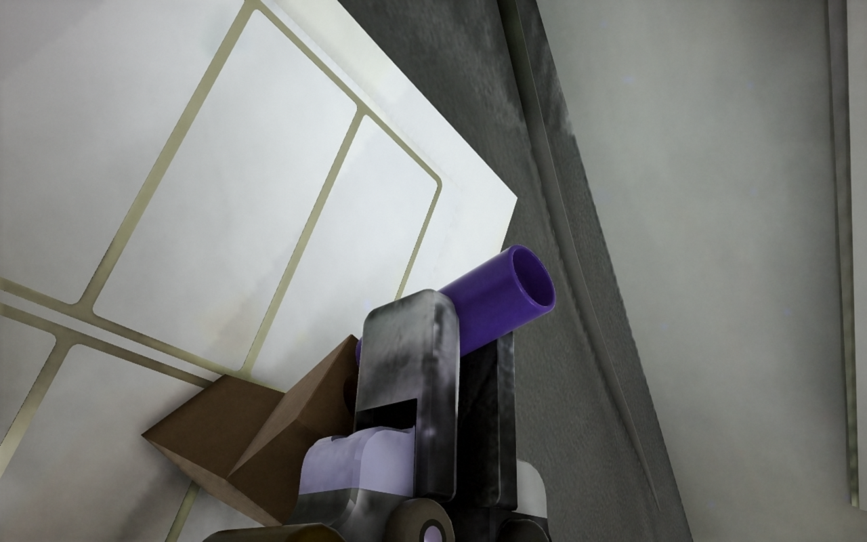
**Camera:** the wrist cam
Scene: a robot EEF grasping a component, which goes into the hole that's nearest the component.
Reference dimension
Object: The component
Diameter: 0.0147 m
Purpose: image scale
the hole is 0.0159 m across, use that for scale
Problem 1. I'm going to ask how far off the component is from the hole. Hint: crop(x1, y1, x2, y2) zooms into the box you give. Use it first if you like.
crop(270, 202, 610, 542)
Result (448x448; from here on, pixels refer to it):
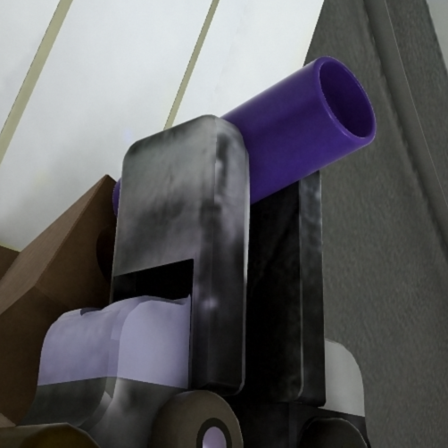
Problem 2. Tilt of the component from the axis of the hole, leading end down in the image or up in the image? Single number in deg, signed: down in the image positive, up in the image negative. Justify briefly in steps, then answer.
Leading end at [144, 211]
30 mm back along its center line: [273, 139]
If it were straight, that would be at [261, 114]
The difference has a component of 27.3 px down in the image
At about 6.49 px/mm, that's 27.3 / 6.49 = 4.2 mm
Its tail end leans asin(4.2 / 30) = 8° that way, so its leading end points up in the image
So: -8
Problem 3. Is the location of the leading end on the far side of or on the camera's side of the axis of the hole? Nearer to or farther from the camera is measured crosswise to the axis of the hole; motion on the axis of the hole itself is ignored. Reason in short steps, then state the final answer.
Leading end at [144, 211], hole at [135, 262]
Gap along the axis ≈ 3.8 mm
Pushed straight in, it lands at [131, 222]
Its miss has a component of 22.3 px away from the camera
Scale that way ≈ 3.89 px/mm
Offset = 22.3 / 3.89 = 5.7 mm
So: Far side
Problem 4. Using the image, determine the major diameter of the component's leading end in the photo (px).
85 px
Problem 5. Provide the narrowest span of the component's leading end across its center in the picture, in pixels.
56 px
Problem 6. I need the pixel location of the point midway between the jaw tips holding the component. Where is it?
[219, 159]
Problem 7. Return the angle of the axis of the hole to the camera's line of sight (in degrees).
48 degrees
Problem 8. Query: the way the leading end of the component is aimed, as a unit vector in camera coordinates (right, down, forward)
[-0.71, 0.45, 0.54]
